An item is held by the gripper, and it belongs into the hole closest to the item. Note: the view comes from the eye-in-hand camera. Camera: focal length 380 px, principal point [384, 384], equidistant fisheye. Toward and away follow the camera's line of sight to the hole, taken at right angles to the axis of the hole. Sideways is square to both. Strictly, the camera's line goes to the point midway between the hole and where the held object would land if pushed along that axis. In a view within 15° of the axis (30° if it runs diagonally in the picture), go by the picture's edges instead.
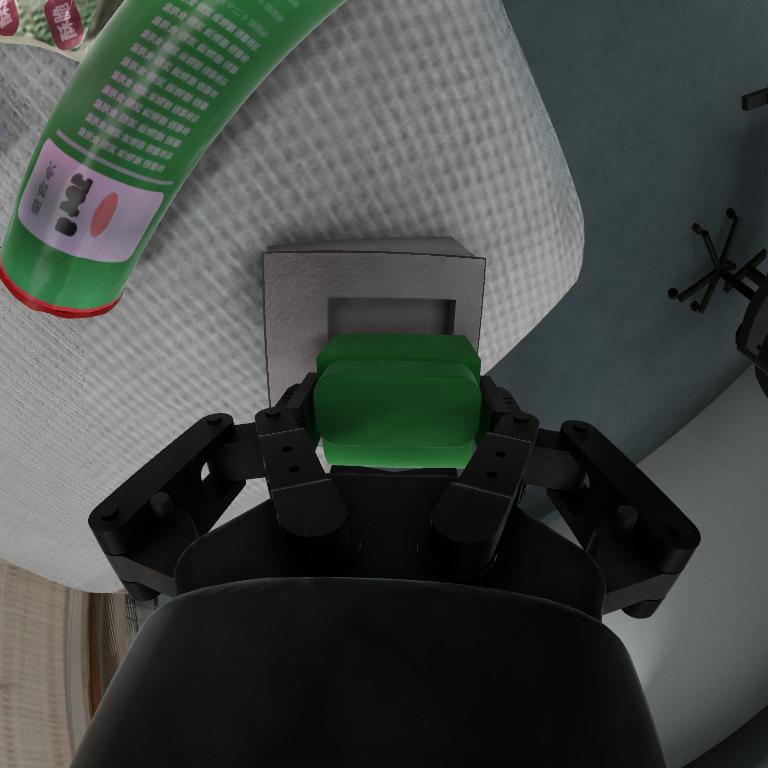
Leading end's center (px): [399, 393]
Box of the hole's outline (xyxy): [327, 296, 456, 413]
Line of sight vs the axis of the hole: 18°
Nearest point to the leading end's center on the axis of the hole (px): [394, 364]
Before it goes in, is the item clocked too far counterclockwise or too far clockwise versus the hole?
counterclockwise
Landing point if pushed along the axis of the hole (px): [396, 384]
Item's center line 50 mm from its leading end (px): [396, 445]
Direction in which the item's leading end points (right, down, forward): [0.06, -0.35, 0.93]
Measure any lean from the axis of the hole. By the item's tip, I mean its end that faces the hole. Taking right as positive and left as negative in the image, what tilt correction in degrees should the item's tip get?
-10°
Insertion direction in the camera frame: [-0.12, -0.35, 0.93]
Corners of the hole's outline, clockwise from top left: [327, 296], [456, 299], [446, 411], [329, 413]
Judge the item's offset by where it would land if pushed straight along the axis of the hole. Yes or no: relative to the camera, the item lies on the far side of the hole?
Yes
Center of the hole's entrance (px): [391, 357]
